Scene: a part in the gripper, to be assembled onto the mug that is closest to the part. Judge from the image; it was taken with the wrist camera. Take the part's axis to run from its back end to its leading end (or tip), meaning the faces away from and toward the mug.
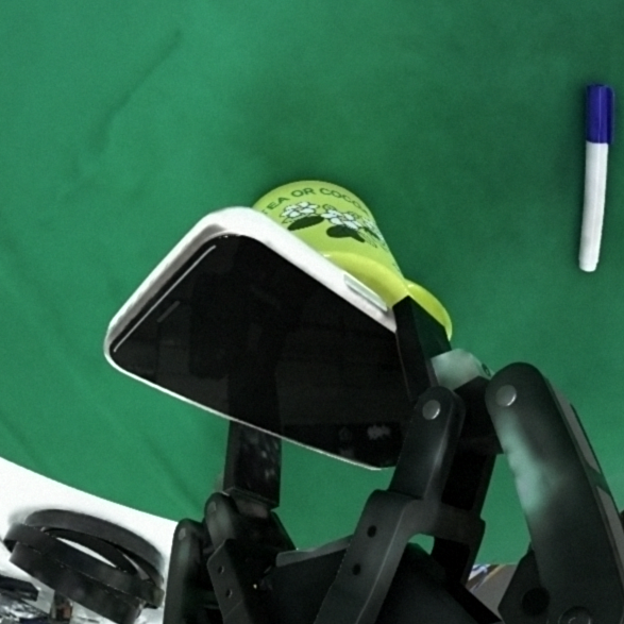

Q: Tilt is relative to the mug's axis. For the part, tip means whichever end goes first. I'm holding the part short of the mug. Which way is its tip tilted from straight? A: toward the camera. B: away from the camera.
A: A
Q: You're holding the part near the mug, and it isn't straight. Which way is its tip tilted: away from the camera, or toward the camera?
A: toward
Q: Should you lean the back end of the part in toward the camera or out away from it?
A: toward
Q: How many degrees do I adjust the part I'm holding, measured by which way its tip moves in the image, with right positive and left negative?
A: -2.2°
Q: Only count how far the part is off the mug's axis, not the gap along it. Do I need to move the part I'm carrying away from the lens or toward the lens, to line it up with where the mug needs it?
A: I need to move it away from the lens.
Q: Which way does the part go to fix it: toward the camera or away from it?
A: Away from the camera, 14 mm.
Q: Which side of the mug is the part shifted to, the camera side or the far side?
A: The camera side, 14 mm.
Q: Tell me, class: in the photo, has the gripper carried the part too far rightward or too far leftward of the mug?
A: It has carried it too far leftward.
